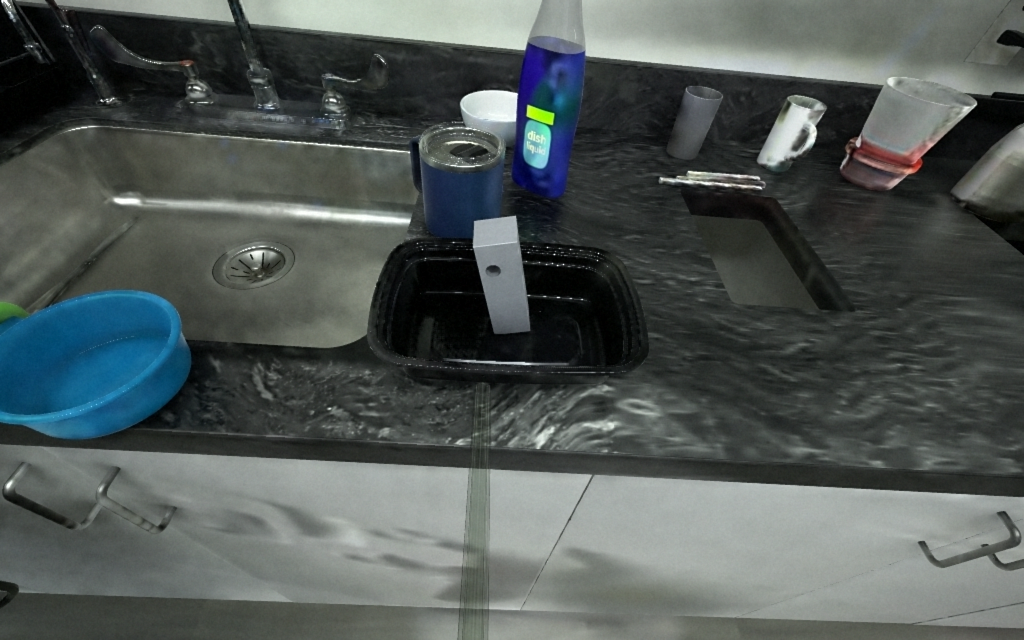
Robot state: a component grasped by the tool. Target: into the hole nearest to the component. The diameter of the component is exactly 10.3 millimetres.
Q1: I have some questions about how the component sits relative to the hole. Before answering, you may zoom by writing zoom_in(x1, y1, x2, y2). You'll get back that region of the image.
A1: zoom_in(340, 190, 580, 430)
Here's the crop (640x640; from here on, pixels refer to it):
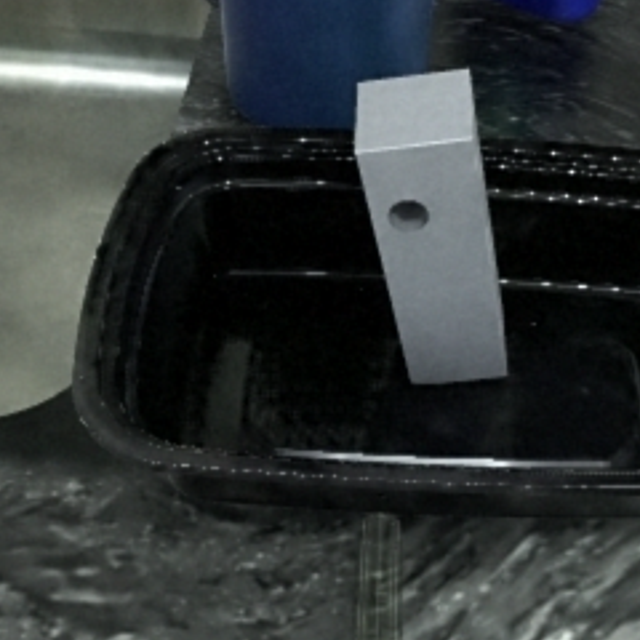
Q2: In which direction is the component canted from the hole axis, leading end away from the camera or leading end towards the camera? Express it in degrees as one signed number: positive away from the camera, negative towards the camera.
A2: +19
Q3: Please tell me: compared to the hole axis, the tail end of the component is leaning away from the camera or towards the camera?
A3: Towards
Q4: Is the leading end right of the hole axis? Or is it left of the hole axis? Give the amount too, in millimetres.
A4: 6.5 mm left
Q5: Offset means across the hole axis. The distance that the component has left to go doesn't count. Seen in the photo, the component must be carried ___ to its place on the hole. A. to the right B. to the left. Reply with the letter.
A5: A
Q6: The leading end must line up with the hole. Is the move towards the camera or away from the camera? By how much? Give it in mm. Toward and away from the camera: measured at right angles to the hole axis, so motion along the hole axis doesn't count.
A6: 2.3 mm away
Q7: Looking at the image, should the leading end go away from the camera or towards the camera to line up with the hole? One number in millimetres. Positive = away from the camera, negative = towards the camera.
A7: +2.3
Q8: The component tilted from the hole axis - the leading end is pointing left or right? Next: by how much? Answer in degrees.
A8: 0 deg
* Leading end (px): [380, 529]
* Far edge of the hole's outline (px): [407, 231]
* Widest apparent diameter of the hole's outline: 42 px
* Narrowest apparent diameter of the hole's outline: 31 px
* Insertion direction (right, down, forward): [-0.03, -0.74, 0.67]
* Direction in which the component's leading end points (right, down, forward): [-0.04, -0.47, 0.88]
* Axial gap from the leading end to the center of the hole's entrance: 113.1 mm
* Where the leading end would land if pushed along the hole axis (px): [386, 210]
